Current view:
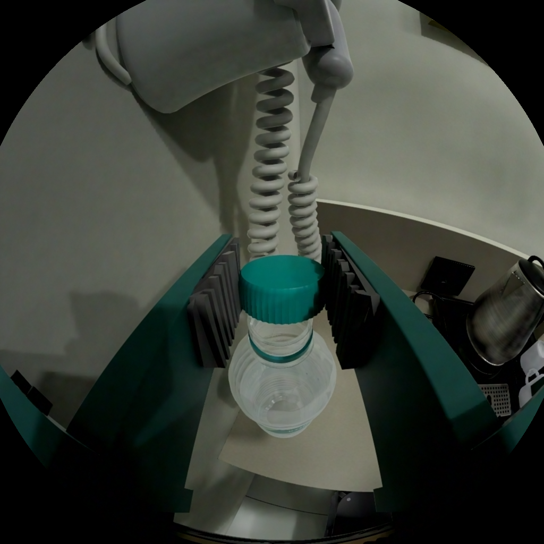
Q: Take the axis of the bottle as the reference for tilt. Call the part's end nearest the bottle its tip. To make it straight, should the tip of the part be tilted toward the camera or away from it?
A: The tip should be tilted 18° away from the camera.

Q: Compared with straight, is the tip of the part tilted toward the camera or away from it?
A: The tip is tilted 18° toward the camera.

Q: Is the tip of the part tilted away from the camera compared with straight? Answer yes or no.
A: no

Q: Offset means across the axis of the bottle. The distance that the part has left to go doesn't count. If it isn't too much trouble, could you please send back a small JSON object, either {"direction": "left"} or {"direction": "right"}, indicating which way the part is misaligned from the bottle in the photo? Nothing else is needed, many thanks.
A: {"direction": "right"}
